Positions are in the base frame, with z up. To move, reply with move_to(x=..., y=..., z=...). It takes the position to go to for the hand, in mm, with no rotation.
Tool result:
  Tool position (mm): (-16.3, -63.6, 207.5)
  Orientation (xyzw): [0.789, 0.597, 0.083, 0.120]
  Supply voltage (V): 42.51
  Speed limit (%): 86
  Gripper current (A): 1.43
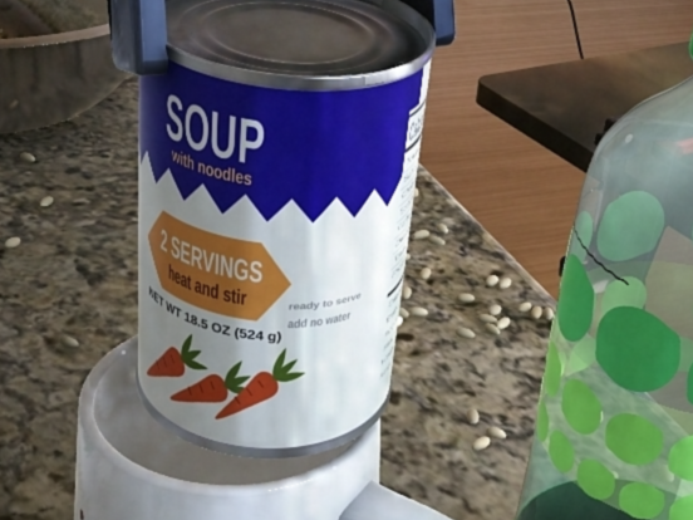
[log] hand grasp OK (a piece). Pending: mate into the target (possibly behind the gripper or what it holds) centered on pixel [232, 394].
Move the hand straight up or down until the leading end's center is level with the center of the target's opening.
move_to(x=-16.3, y=-63.6, z=201.2)
